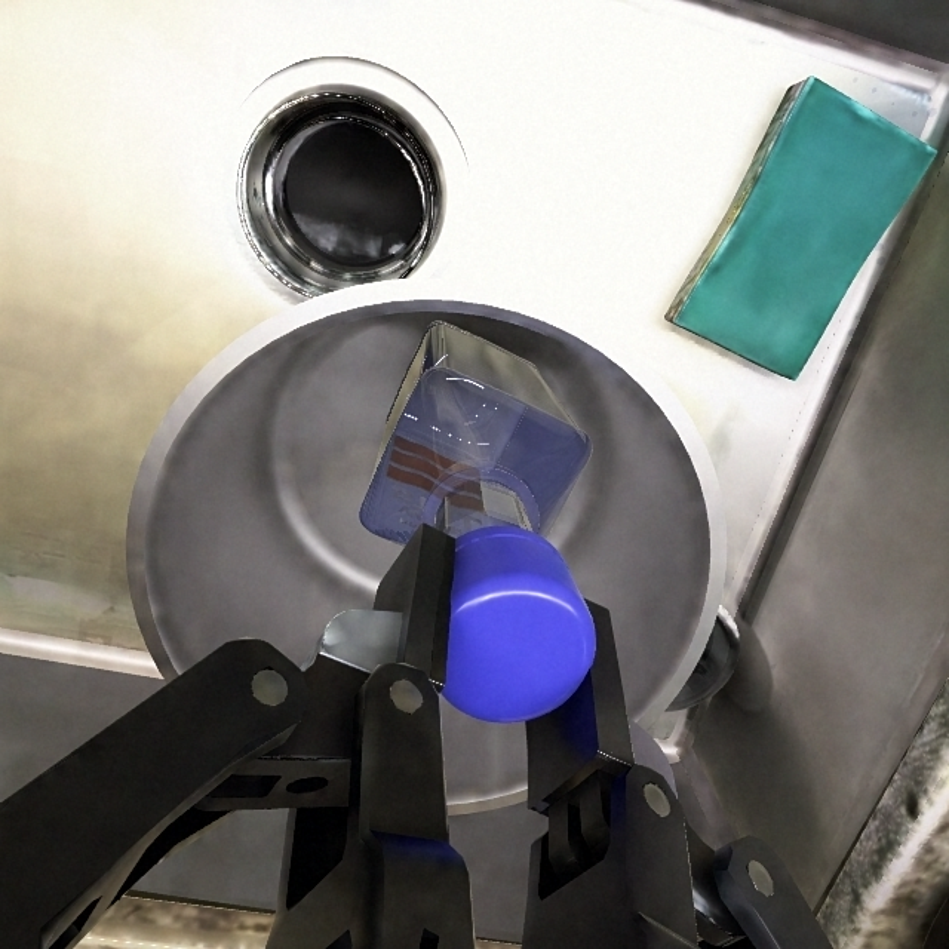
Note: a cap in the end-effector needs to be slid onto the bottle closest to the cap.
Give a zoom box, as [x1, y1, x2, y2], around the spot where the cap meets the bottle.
[400, 430, 730, 760]
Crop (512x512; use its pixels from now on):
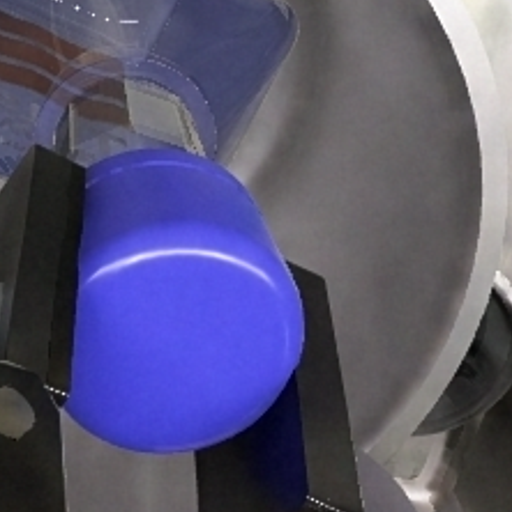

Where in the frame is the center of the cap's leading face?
[149, 256]

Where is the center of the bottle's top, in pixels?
[133, 199]

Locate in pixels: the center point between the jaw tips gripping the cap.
[149, 250]

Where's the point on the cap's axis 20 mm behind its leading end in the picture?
[174, 341]

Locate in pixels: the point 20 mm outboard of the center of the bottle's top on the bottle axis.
[143, 265]

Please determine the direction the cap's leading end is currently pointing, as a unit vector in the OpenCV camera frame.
[-0.11, -0.32, 0.94]

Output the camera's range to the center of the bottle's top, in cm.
16.2 cm

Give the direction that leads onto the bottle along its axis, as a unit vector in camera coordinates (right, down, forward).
[-0.05, -0.33, 0.94]

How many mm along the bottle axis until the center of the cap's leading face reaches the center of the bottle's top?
23 mm

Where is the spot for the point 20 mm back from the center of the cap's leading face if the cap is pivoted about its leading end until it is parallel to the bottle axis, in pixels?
[163, 343]

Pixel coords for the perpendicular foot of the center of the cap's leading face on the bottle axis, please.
[144, 276]

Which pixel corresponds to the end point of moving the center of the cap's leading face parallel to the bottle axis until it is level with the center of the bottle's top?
[137, 181]

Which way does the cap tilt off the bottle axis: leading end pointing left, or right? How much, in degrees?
left, 4 degrees

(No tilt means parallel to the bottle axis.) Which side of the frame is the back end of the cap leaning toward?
Right

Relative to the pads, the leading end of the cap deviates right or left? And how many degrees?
left, 1 degree

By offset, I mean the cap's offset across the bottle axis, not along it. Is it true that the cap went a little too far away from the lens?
No

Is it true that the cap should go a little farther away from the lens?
Yes
